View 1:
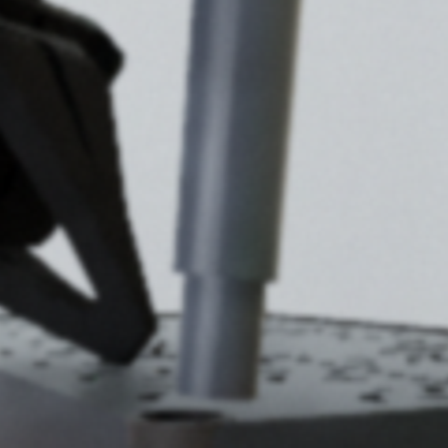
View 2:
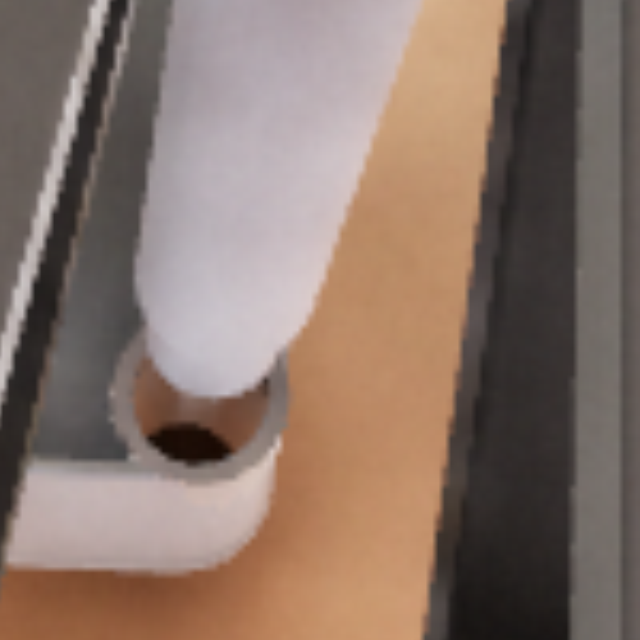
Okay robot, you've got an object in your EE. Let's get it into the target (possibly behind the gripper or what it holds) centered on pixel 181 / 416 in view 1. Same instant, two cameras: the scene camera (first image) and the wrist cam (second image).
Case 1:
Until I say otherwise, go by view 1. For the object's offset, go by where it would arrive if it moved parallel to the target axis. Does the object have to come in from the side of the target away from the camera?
Yes

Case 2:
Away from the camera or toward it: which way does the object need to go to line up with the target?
toward

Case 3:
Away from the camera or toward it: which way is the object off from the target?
away

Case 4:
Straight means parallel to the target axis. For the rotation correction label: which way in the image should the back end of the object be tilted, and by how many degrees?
Left, 5°

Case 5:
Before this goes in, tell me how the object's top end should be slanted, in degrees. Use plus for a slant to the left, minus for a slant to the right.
+5°

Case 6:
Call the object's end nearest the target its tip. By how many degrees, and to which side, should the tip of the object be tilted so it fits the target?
5° to the right

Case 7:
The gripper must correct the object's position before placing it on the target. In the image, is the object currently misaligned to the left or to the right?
To the right

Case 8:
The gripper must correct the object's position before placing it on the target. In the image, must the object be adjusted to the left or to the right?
To the left
